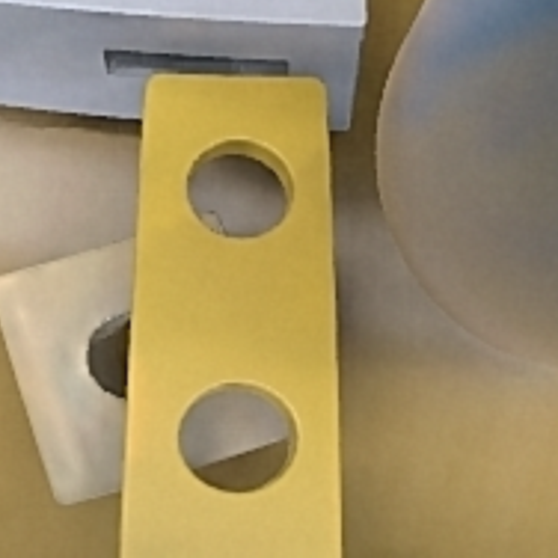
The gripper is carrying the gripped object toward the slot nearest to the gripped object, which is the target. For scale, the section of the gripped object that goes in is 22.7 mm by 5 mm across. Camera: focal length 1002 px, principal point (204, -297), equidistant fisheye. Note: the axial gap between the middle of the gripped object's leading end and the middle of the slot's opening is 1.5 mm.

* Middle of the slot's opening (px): (196, 68)
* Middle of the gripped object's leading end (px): (237, 80)
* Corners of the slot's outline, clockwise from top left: (102, 48), (290, 60), (288, 86), (106, 74)
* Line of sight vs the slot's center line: 55°
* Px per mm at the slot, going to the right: 7.9
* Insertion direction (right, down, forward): [0.09, -0.55, 0.83]
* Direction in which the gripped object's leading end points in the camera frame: [0.03, -0.67, 0.74]
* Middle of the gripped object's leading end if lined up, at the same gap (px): (195, 78)
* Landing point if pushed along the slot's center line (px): (237, 70)
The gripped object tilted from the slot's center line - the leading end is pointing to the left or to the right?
Left
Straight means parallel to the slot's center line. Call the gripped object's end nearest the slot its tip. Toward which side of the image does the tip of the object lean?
Left
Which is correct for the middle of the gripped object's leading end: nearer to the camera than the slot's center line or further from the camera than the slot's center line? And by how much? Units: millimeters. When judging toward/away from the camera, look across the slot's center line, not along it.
0.6 mm nearer
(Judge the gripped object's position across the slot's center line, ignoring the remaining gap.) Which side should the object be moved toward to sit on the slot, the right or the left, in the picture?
left
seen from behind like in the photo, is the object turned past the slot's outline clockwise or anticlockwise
clockwise
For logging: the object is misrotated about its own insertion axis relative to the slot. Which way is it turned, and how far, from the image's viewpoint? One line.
clockwise 7 degrees
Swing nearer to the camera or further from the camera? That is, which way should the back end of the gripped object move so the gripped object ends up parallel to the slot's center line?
Nearer
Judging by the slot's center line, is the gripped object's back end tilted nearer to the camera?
No
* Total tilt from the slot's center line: 9°
